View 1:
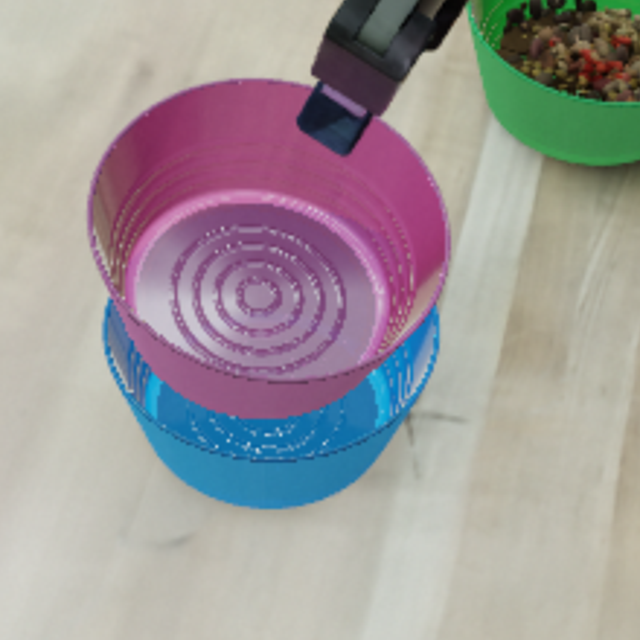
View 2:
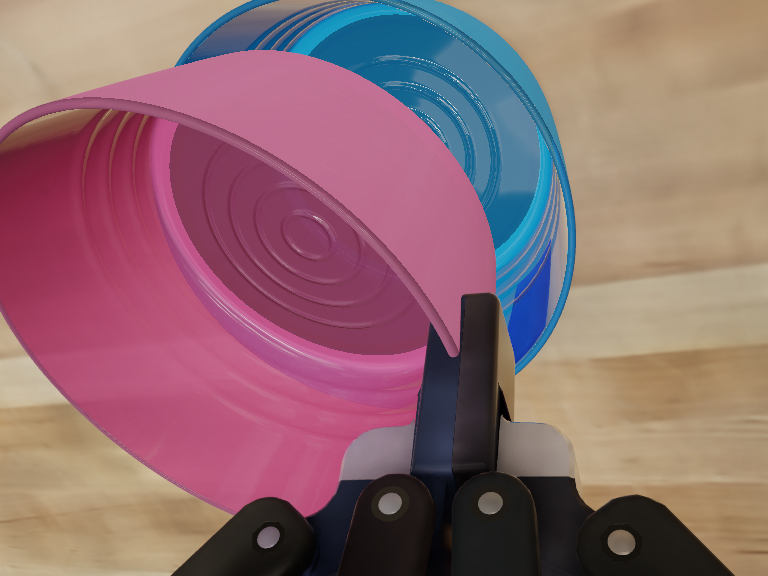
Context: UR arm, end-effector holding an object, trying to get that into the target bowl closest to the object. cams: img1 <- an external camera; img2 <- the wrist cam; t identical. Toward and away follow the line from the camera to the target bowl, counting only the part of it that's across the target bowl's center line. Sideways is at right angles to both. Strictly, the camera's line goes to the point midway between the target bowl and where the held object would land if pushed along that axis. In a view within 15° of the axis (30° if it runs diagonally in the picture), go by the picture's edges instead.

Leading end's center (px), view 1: (256, 302)
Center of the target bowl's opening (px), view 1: (272, 324)
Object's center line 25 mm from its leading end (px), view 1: (265, 263)
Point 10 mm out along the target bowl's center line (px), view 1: (272, 306)
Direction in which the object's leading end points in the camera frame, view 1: [-0.20, 0.48, 0.86]
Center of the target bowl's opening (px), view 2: (348, 223)
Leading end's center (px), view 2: (315, 227)
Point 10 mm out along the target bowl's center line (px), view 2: (332, 240)
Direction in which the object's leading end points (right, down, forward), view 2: [0.40, -0.62, 0.68]
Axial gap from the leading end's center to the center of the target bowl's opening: 12 mm
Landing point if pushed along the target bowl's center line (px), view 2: (335, 206)
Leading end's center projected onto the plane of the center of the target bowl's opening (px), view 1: (256, 325)
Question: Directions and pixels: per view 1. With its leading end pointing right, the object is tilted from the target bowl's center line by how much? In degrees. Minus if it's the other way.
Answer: -6
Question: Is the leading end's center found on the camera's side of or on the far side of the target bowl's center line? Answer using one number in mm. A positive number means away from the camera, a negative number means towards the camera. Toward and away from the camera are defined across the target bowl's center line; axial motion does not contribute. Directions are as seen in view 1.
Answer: 0
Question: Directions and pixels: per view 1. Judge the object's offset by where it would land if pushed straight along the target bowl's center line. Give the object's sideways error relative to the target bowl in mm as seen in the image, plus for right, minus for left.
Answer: -6 mm
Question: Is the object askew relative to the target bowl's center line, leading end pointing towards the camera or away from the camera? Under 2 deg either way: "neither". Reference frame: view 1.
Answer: Away
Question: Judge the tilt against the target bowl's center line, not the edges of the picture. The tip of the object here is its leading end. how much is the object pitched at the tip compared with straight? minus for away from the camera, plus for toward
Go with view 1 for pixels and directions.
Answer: -8°
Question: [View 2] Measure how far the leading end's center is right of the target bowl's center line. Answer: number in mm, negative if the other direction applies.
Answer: -5
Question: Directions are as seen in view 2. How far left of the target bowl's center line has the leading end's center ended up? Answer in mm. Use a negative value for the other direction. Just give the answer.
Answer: 5
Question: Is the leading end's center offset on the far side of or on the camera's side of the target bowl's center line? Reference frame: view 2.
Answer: Camera's side
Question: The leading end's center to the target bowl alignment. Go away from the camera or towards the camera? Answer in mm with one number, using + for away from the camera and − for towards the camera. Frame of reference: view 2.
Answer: 1
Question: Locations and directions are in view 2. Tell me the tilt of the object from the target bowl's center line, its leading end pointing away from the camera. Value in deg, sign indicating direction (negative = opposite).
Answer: -10
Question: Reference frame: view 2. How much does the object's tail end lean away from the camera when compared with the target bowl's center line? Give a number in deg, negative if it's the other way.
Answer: 10
